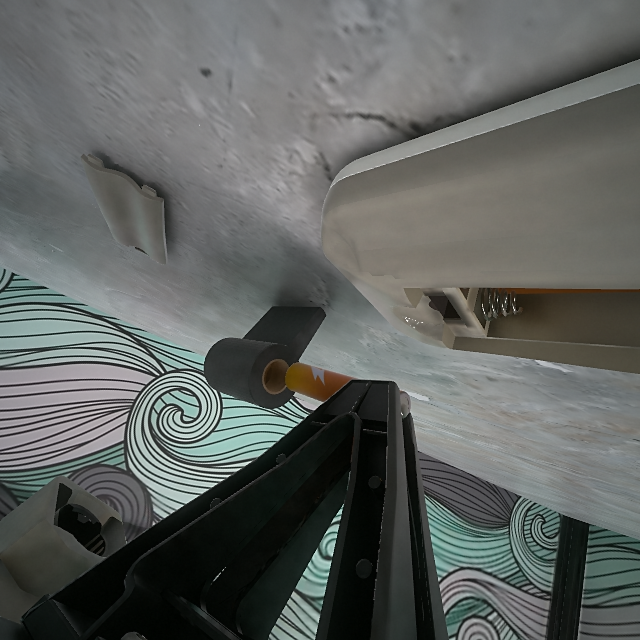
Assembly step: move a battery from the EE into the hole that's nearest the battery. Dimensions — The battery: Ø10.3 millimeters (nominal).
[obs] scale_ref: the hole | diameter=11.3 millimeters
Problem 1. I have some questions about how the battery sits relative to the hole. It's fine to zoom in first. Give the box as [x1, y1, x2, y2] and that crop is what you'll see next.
[230, 310, 350, 430]
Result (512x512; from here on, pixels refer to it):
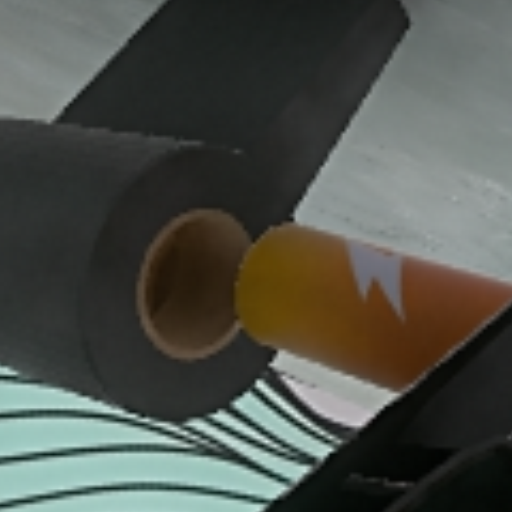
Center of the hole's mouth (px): (199, 284)
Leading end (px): (276, 282)
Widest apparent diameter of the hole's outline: 135 px
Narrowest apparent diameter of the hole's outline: 102 px
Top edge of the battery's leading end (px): (294, 222)
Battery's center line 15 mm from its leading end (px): (407, 324)
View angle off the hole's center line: 40 degrees
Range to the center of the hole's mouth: 12.7 cm
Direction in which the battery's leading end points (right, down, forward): [-0.72, -0.10, 0.69]
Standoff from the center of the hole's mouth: 6 mm
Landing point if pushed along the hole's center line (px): (230, 271)
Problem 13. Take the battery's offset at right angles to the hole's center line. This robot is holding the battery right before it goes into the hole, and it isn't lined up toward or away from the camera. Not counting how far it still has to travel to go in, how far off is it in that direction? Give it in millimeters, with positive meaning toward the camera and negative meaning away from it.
-3 mm
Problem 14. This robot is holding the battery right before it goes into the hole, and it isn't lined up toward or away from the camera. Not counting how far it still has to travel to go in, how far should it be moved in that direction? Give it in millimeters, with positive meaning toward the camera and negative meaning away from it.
+3 mm
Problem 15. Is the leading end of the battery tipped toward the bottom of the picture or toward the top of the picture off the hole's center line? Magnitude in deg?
3 degrees up
